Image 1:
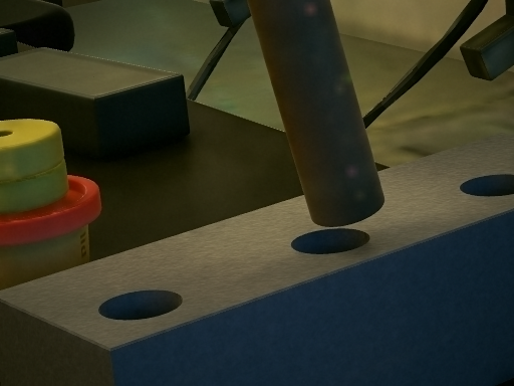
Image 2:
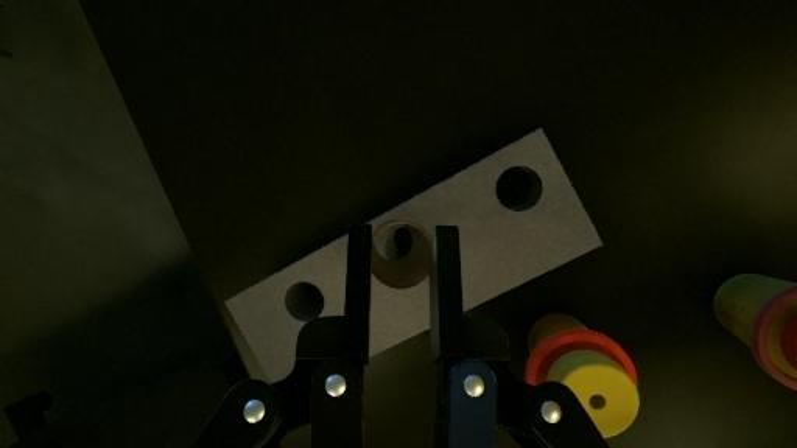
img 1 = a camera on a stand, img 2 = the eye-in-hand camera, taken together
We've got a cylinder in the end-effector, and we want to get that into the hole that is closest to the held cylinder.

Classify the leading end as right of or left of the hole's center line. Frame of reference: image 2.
Left
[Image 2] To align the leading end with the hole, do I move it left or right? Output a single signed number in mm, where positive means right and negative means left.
5.3
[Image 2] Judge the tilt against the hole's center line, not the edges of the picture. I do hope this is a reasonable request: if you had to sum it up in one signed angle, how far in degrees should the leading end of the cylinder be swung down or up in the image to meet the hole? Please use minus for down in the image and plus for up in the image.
+6°
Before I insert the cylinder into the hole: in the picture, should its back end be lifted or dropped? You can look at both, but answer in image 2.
Dropped
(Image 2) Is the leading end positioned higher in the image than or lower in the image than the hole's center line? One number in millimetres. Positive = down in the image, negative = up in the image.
-5.5
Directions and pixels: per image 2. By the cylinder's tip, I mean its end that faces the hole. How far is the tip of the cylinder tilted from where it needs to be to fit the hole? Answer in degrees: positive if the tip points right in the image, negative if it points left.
-10°
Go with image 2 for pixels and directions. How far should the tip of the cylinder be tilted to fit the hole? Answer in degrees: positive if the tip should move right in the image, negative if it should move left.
+10°
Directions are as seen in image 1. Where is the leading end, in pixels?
(347, 208)
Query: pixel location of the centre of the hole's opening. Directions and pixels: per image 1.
(330, 241)
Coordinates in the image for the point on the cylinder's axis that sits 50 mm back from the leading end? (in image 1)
(303, 51)
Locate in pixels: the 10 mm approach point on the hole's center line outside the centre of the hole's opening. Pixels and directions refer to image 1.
(327, 208)
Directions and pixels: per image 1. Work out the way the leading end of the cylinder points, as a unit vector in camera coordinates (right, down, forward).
[0.27, 0.88, 0.40]
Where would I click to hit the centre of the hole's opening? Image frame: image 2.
(406, 248)
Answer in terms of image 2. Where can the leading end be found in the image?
(393, 241)
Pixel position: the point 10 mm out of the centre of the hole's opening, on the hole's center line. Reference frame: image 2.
(403, 251)
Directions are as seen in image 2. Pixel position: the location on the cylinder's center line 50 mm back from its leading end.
(397, 247)
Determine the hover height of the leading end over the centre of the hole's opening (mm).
10.8 mm
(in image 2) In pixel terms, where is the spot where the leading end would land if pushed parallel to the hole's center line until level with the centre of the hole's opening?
(396, 237)
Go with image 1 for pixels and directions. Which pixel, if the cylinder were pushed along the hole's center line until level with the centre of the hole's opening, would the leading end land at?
(351, 244)
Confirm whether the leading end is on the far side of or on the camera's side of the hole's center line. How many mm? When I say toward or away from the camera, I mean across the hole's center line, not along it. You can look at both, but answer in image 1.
Camera's side, 4.8 mm
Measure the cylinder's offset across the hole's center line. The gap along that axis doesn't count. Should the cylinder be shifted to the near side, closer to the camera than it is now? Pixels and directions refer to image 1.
No
